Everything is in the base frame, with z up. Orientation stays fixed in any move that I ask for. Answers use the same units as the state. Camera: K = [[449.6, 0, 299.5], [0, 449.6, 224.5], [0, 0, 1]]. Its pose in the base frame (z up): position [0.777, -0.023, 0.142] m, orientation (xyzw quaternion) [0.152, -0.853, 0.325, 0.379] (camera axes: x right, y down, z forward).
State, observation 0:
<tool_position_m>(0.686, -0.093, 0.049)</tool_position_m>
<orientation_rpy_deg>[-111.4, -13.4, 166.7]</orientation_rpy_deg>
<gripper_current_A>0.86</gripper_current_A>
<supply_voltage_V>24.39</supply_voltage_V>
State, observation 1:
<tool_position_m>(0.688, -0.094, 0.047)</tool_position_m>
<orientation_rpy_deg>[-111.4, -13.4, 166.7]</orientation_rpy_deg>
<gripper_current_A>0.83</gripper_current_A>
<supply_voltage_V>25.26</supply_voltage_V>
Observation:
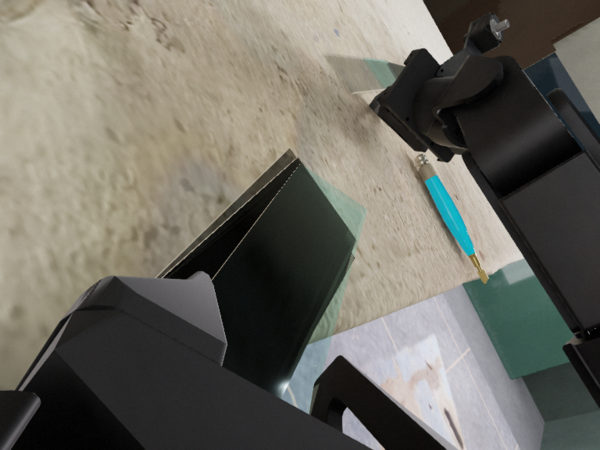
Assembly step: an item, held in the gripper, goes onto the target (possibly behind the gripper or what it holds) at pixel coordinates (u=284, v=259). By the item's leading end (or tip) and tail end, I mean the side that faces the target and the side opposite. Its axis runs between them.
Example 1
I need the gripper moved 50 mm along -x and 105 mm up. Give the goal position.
(0.638, -0.094, 0.152)
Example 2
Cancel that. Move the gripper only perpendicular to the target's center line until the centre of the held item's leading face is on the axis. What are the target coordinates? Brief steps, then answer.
Now at (0.688, -0.094, 0.047)
Move by (-0.003, -0.005, 0.000)
x: 0.688 - 0.003 = 0.685
y: -0.094 - 0.005 = -0.099
z: 0.047 + 0.000 = 0.047
Answer: (0.685, -0.099, 0.047)
